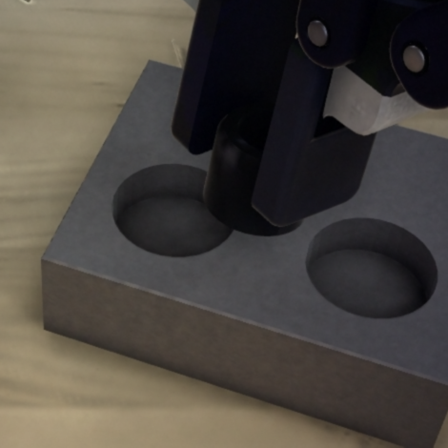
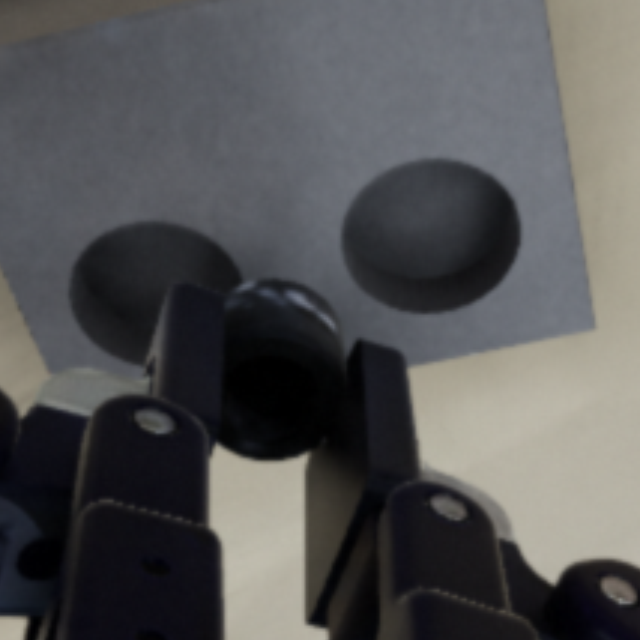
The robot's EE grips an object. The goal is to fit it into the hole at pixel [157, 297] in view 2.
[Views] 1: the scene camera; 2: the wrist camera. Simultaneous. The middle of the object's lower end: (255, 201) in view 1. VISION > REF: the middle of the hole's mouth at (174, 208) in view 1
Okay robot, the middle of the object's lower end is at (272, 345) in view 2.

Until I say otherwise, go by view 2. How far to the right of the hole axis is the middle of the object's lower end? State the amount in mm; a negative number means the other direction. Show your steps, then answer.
Leading end at (272, 345), hole at (157, 297)
Gap along the axis ≈ 13.2 mm
Pushed straight in, it lands at (274, 294)
Its miss has a component of 115.8 px right
Scale that way ≈ 6.77 px/mm
Offset = 115.8 / 6.77 = 17.1 mm
Answer: 17.1
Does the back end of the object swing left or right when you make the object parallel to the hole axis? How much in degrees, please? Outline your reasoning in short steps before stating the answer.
Leading end at (272, 345)
10 mm back along its center line: (270, 377)
If it were straight, that would be at (270, 387)
The difference has a component of 0.9 px left
At about 7.45 px/mm, that's 0.9 / 7.45 = 0.1 mm
Its back end leans asin(0.1 / 10) = 1° that way, so its leading end points right
Answer: Right, 1°
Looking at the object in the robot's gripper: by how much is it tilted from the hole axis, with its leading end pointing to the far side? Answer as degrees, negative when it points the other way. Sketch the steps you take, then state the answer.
If it were straight, the object would be seen about 35° from end-on
It's seen about 25° from end-on
Its back end leans 35 - 25 = 10° to the near side, so its leading end points to the far side
Answer: 10
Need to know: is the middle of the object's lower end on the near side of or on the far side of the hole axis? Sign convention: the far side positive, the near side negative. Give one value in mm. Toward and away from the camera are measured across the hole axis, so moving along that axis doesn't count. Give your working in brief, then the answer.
View 2: leading end at (272, 345), hole at (157, 297)
View 1: leading end at (255, 201), hole at (174, 208)
Let g be the gap along the axis, d the offset away from view 2's camera, and s the offset to the right in view 2
s ≈ 17.1 mm
In view 2 it looks 3.7 mm out along the axis: 0.55 g + 0.83 d - 0.06 s = 3.7
In view 1 it looks 2.8 mm out along the axis: 0.67 g - 0.59 d - 0.45 s = 2.8
Solving: g = 13.1 mm, d = -3.0 mm
Answer: -3.0
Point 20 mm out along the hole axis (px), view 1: (180, 141)
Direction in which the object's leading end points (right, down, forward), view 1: [-0.11, 0.74, 0.66]
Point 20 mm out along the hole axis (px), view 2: (143, 377)
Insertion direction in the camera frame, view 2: [-0.02, -0.59, 0.81]
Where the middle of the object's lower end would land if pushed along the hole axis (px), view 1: (248, 244)
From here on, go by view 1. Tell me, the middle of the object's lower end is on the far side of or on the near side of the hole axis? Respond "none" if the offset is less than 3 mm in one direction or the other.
Near side
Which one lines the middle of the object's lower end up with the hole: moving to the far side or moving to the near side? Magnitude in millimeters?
Far side, 7.3 mm
